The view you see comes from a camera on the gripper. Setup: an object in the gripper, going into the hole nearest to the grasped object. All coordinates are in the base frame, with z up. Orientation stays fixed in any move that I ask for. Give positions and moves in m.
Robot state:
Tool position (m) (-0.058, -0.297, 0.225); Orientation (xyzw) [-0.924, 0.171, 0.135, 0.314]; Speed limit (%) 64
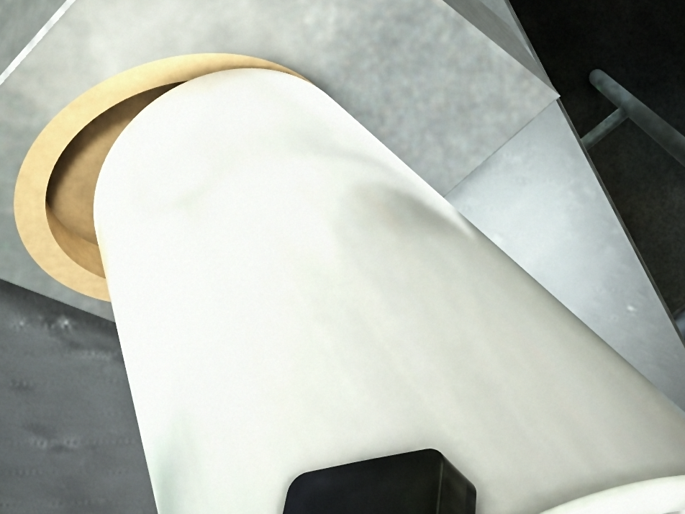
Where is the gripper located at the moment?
(-0.058, -0.297, 0.225)
